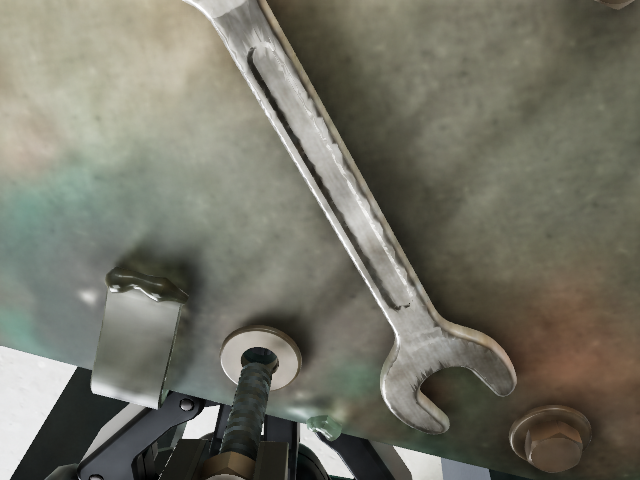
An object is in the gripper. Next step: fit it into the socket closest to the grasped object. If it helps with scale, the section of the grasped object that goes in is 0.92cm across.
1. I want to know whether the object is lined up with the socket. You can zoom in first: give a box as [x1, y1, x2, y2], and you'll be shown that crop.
[180, 310, 350, 480]
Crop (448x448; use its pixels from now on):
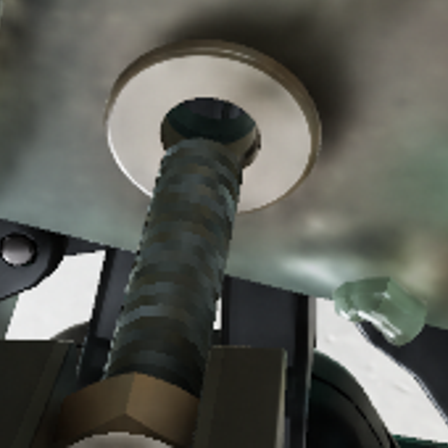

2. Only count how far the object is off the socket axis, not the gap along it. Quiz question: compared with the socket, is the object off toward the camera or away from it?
Away from it

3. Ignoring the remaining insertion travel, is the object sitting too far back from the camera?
Yes.

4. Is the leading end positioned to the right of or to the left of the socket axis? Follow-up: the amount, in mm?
Left, 0.1 mm

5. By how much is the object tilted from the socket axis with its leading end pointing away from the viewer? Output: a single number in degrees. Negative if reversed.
5

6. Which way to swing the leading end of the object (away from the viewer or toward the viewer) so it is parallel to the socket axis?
Toward
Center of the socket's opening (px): [210, 137]
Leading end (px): [201, 169]
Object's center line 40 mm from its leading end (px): [139, 440]
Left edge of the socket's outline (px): [160, 126]
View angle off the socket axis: 41°
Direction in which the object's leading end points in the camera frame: [0.05, -0.40, 0.91]
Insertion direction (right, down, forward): [0.07, -0.48, 0.87]
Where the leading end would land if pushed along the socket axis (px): [206, 149]
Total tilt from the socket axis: 5°
